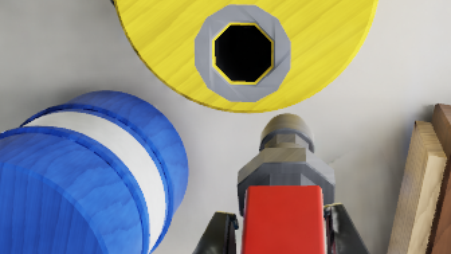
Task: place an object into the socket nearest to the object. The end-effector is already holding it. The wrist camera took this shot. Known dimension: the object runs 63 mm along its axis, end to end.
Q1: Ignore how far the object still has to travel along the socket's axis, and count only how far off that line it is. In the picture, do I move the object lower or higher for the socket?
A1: Move it higher in the picture.

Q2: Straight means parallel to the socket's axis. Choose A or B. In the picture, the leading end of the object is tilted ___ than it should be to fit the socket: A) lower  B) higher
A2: B

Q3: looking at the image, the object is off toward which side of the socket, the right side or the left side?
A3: the right side

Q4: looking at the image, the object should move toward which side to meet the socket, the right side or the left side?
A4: the left side

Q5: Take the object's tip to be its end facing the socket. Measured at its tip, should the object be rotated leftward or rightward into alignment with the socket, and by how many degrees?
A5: Rightward, 4.6°
